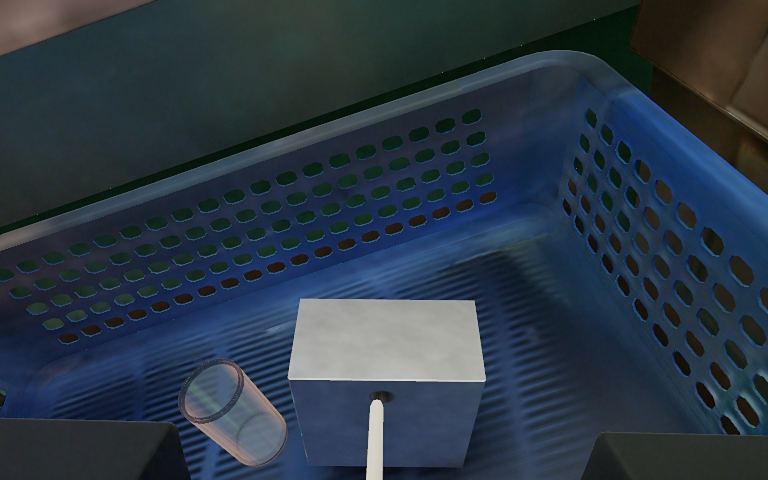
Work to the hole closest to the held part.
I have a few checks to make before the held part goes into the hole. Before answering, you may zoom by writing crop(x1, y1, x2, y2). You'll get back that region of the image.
crop(280, 310, 450, 480)
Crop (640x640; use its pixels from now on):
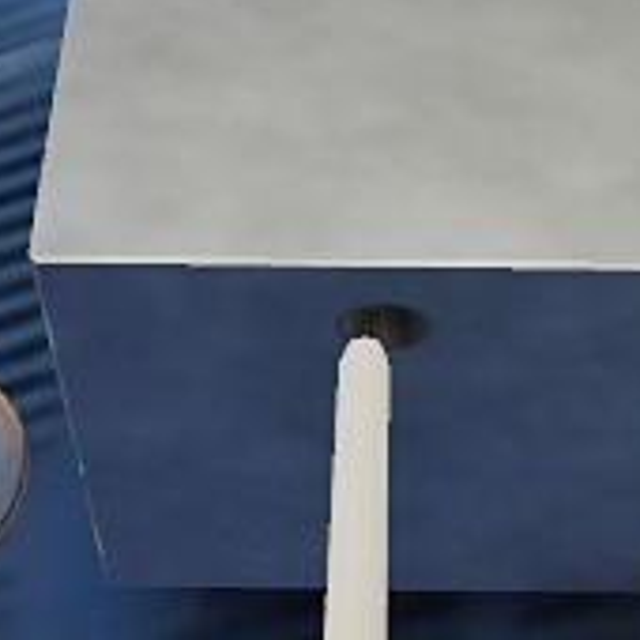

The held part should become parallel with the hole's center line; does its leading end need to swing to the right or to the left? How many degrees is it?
1° left

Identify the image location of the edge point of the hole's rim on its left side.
x=342, y=326

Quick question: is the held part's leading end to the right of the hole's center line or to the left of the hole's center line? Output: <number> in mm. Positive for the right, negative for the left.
-1.9

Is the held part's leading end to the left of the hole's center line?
yes

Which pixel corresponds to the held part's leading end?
x=364, y=348

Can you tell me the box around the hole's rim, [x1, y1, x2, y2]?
[342, 305, 426, 348]

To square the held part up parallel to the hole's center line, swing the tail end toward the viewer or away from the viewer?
away

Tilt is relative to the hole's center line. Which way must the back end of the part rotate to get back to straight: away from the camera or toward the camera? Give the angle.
Away from the camera, 6°

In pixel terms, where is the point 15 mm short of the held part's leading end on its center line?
x=359, y=495

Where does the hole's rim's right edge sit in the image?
x=427, y=328

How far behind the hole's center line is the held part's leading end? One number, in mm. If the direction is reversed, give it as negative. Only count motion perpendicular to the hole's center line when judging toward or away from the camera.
-5.3

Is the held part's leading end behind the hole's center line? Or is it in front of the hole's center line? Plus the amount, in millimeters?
5.3 mm in front

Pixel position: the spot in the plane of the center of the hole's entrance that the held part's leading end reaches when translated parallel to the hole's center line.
x=365, y=299

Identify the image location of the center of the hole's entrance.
x=384, y=327

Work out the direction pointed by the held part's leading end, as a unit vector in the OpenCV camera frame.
[0.02, -0.62, 0.79]

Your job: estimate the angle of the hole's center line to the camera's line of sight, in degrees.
61
